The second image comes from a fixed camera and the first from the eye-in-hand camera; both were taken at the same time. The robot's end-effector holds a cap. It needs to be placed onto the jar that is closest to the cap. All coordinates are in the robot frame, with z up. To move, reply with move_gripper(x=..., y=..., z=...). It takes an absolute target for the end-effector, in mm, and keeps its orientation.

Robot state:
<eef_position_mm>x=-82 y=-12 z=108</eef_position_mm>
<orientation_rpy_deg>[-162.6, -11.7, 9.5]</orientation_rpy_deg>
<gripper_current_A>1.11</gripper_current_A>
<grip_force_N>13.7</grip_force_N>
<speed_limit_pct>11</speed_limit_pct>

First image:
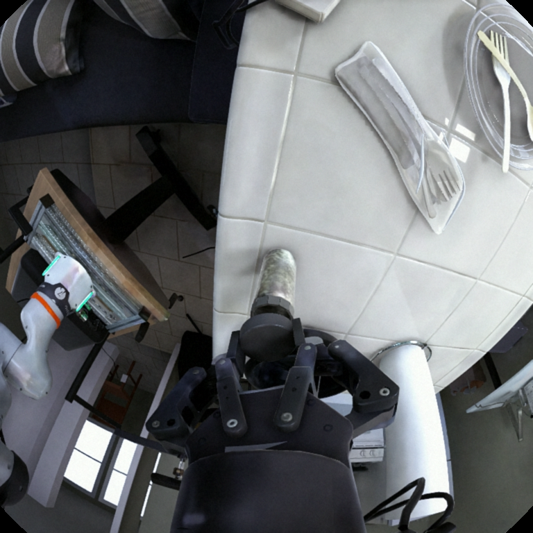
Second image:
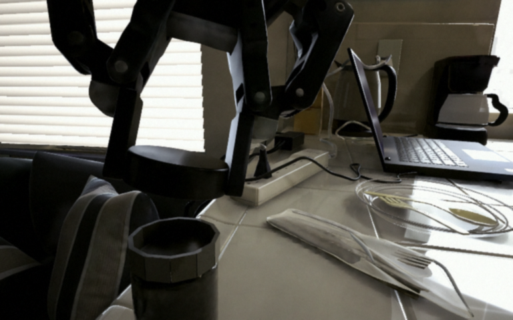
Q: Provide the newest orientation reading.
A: [-162.6, -11.7, 9.5]

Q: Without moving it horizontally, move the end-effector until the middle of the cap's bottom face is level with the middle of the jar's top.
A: move_gripper(x=-82, y=-12, z=87)

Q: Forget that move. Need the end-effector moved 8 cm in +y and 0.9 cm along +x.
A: move_gripper(x=-73, y=68, z=108)
